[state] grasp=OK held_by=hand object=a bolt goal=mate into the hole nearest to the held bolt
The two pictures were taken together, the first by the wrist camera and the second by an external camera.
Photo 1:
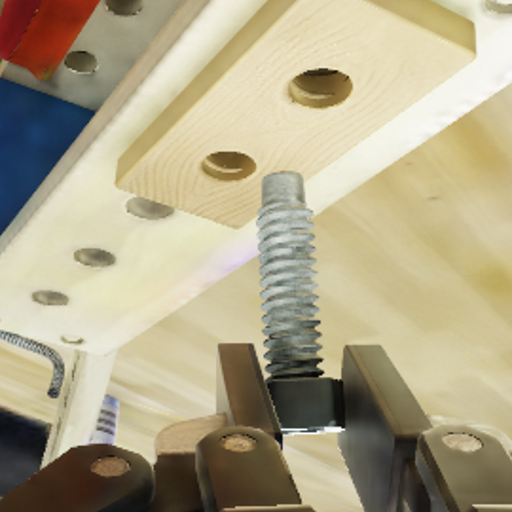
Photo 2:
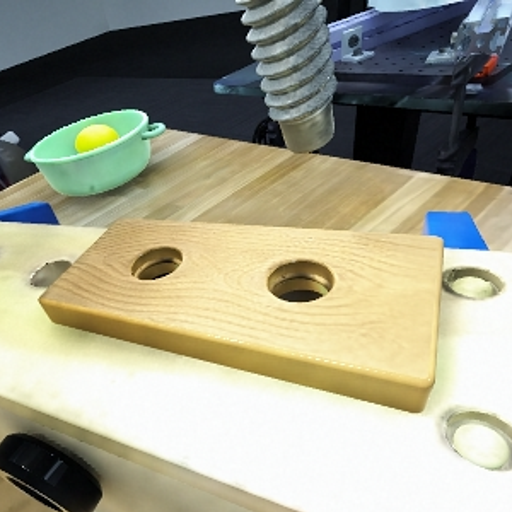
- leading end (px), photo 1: (281, 176)
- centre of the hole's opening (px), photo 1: (320, 89)
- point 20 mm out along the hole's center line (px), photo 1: (319, 169)
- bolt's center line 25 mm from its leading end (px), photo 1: (289, 298)
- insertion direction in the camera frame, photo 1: [0.09, -0.92, 0.37]
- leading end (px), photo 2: (310, 140)
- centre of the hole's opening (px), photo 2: (299, 279)
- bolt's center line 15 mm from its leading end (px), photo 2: (291, 53)
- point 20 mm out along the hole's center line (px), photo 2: (296, 192)
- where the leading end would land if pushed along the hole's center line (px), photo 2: (311, 253)
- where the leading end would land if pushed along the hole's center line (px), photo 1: (285, 73)
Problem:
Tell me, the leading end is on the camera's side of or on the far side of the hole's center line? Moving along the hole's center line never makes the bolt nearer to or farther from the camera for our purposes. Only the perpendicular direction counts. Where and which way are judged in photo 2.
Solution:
far side
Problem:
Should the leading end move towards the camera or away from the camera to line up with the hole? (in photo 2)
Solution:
towards
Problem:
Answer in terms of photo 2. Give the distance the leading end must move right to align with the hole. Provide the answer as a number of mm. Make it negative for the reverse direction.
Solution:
-2.6
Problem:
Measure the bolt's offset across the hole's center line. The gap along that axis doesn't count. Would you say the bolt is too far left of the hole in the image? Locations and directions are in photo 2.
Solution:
No
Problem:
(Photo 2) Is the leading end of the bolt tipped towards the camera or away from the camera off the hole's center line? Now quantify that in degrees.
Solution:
9° away
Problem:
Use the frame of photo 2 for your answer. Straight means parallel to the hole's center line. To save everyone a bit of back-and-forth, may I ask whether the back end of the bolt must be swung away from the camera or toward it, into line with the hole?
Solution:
Away
